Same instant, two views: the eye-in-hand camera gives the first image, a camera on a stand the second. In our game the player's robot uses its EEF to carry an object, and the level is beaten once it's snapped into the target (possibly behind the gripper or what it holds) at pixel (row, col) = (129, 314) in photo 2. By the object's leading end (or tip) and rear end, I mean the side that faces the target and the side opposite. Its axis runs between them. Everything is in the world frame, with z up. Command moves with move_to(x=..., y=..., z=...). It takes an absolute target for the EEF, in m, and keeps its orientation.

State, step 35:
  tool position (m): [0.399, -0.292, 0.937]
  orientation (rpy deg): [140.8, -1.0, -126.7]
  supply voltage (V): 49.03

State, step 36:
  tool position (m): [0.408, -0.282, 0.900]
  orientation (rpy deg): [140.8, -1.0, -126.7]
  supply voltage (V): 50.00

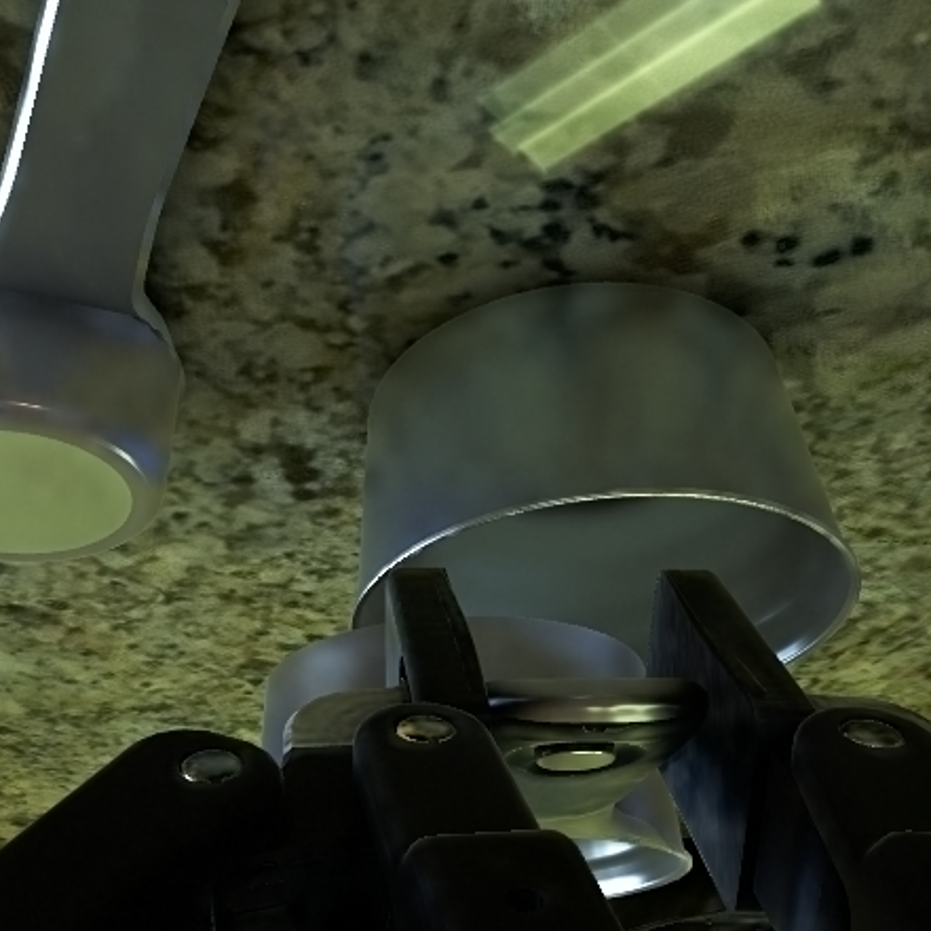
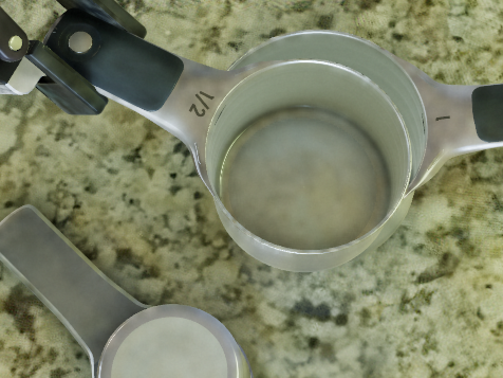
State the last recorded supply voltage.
50.00 V
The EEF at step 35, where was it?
[0.399, -0.292, 0.937]
